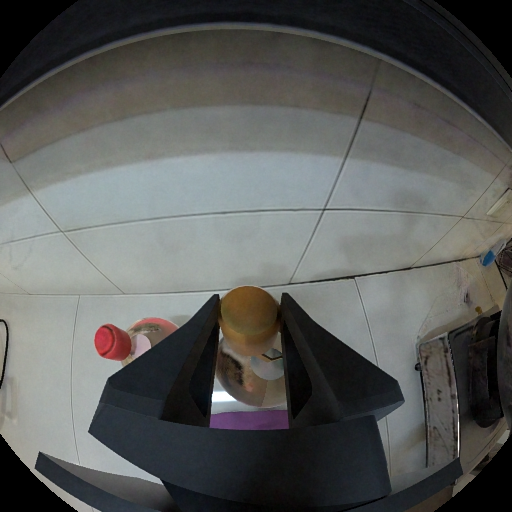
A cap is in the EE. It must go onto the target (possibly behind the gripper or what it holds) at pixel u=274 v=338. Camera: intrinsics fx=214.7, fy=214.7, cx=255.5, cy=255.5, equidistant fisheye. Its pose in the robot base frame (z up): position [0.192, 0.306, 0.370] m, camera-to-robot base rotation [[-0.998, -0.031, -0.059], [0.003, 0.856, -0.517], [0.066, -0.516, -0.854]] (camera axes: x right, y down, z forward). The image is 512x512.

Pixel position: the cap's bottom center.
[250, 330]
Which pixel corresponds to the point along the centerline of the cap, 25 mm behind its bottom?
[251, 312]
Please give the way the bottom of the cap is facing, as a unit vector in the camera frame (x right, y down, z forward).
[-0.06, 0.67, 0.74]
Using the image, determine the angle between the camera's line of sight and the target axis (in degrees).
12 degrees
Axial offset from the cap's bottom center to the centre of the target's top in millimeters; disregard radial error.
Unclear from nearly end-on: roughly 0 to 6 mm. A look from the side would settle it.
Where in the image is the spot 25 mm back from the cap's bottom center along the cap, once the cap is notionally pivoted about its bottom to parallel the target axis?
[252, 321]
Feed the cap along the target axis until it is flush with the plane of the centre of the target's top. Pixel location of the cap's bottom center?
[249, 332]
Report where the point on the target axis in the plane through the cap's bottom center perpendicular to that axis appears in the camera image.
[275, 337]
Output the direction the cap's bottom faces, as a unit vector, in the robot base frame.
[0.00, 0.20, -0.98]
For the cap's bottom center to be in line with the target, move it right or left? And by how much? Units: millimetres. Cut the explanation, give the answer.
Right, 15 mm
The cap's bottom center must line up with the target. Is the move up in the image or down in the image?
Down
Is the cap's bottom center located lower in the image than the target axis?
No
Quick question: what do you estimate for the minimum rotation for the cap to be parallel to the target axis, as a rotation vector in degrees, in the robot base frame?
[-11, 0, 0]
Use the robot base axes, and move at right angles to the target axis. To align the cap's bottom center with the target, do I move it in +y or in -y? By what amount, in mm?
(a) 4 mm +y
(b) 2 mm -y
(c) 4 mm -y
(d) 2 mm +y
a
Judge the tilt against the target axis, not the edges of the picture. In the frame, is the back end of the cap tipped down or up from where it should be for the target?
up
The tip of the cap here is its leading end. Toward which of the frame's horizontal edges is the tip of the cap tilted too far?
Toward the bottom edge
